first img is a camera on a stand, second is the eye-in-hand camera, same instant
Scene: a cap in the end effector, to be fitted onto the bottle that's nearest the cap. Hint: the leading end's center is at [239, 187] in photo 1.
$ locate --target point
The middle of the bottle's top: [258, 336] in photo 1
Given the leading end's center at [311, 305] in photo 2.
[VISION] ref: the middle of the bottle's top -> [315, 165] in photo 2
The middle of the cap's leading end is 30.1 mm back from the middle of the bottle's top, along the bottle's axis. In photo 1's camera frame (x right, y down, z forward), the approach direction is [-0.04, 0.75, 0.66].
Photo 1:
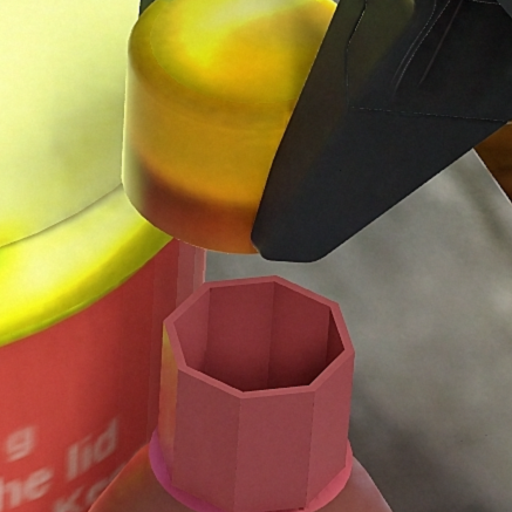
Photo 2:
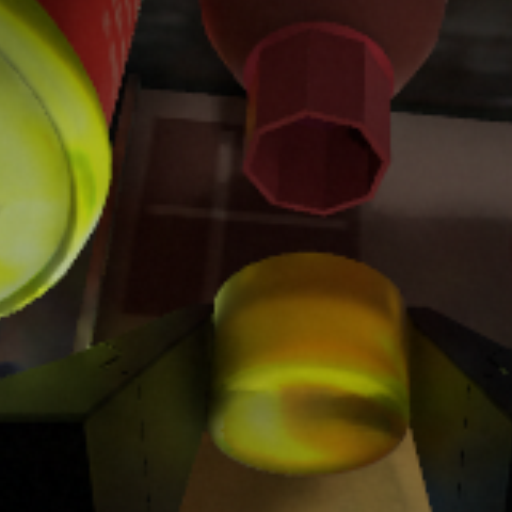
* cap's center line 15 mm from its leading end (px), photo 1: [244, 105]
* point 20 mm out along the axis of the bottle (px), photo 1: [265, 232]
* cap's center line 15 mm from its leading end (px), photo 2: [309, 375]
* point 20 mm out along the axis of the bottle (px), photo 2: [312, 245]
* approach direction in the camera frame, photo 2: [-0.01, -0.80, 0.60]
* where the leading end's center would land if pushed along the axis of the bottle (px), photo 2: [316, 183]
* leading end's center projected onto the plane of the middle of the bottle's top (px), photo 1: [229, 345]

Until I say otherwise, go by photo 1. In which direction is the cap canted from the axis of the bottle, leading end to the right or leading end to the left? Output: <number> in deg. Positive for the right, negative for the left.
0

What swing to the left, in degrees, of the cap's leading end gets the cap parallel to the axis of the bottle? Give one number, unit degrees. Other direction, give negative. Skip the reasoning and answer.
0

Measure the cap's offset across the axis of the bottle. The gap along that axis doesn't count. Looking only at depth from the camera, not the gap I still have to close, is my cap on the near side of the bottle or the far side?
It's on the near side.

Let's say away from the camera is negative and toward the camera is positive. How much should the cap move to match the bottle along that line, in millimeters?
-2.5 mm

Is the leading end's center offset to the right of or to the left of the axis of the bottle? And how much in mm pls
4.3 mm left

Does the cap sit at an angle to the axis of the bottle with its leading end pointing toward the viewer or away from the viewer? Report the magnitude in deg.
0°

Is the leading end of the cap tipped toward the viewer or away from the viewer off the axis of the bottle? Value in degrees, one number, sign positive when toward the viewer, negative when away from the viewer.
0

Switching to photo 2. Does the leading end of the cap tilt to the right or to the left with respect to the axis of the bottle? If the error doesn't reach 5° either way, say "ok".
ok

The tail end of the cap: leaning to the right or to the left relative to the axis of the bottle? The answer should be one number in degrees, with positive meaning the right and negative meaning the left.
1
